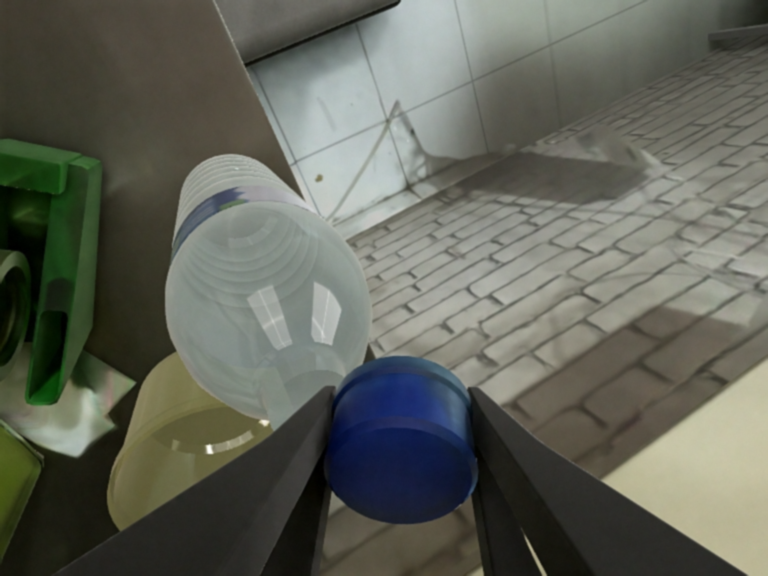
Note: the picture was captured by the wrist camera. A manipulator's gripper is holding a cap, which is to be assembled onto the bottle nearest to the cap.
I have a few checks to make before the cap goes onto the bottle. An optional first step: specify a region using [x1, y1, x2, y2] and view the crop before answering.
[190, 170, 490, 470]
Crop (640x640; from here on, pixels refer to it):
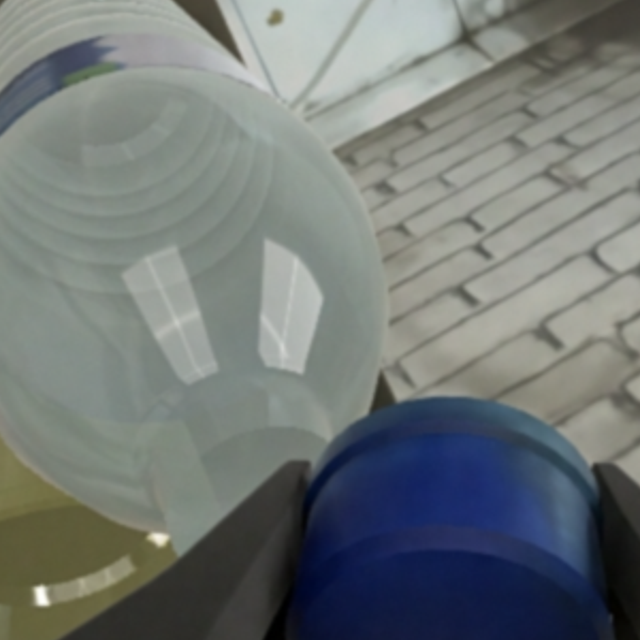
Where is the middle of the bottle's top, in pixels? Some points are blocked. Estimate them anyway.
(262, 506)
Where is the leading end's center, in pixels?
(452, 516)
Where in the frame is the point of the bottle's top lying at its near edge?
(223, 440)
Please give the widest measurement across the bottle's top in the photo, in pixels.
193 px
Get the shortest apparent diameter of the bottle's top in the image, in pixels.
142 px
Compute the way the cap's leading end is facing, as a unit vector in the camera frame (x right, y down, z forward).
[0.06, -0.46, 0.88]
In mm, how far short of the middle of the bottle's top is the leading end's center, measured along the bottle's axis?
24.0 mm
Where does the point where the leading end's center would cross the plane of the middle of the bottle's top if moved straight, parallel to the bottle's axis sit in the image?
(382, 411)
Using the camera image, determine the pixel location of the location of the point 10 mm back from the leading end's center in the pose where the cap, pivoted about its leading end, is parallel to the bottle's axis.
(489, 572)
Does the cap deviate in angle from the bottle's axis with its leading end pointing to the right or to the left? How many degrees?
Right, 25.3°
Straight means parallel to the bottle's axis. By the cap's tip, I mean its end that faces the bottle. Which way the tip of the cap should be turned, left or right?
It should be turned to the left.
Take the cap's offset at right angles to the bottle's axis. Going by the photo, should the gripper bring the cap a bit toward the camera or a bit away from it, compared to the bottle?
A bit away from the camera, 4.5 mm.
